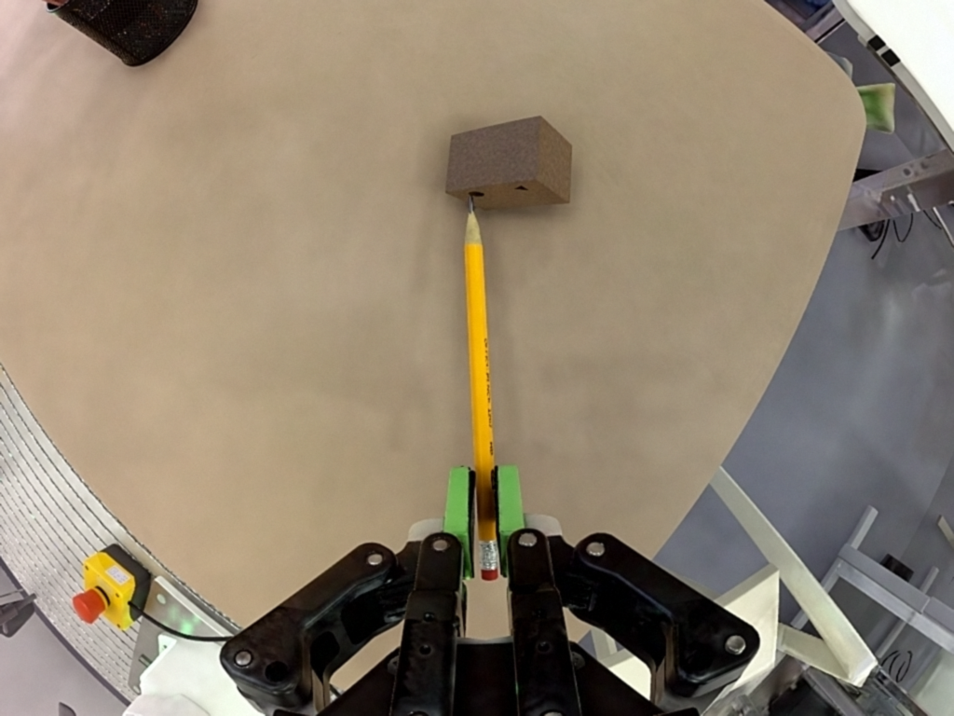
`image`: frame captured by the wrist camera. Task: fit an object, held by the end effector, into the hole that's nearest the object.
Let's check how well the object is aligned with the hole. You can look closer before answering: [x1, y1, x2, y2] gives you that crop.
[420, 170, 520, 270]
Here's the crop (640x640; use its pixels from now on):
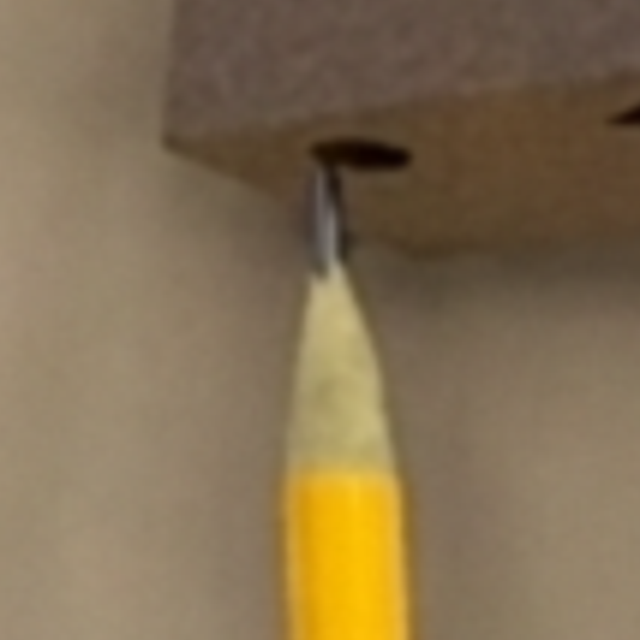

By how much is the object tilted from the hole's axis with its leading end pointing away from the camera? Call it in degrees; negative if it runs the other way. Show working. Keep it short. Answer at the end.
If it were straight, the object would be seen about 72° from end-on
It's seen about 58° from end-on
Its back end leans 72 - 58 = 14° toward the camera, so its leading end points away from the camera
Answer: 14

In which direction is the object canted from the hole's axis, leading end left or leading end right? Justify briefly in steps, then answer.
Leading end at [324, 163]
30 mm back along its center line: [344, 545]
If it were straight, that would be at [287, 575]
The difference has a component of 54.2 px right
At about 14.94 px/mm, that's 54.2 / 14.94 = 3.6 mm
Its back end leans asin(3.6 / 30) = 7° that way, so its leading end points left
Answer: Left

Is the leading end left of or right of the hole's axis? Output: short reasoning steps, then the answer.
Leading end at [324, 163], hole at [360, 155]
Gap along the axis ≈ 0.9 mm
Pushed straight in, it lands at [326, 151]
Its miss has a component of 34.6 px left
Scale that way ≈ 14.34 px/mm
Offset = 34.6 / 14.34 = 2.4 mm
Answer: Left
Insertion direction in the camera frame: [0.08, -0.99, -0.07]
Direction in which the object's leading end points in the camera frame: [-0.05, -0.98, 0.18]
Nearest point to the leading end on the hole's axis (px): [359, 166]
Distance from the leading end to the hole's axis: 2.4 mm
